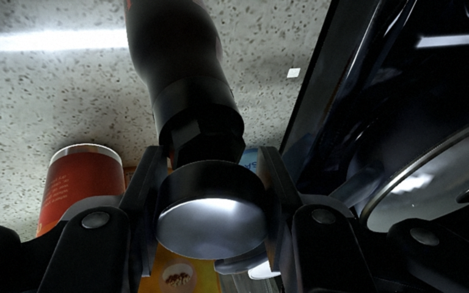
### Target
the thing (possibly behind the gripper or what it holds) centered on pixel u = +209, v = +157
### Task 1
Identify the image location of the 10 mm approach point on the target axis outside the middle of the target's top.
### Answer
[216, 180]
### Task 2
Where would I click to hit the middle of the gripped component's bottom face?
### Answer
[212, 196]
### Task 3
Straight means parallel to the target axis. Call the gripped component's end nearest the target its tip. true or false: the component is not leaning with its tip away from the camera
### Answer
false
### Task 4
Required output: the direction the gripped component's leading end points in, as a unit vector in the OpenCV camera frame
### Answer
[-0.06, -0.66, 0.75]
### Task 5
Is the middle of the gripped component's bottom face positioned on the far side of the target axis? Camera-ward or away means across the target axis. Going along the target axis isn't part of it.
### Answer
No
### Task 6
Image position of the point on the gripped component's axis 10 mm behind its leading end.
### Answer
[212, 224]
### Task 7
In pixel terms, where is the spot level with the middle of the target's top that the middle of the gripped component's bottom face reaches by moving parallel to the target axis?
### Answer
[200, 154]
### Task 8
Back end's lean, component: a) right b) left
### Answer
b
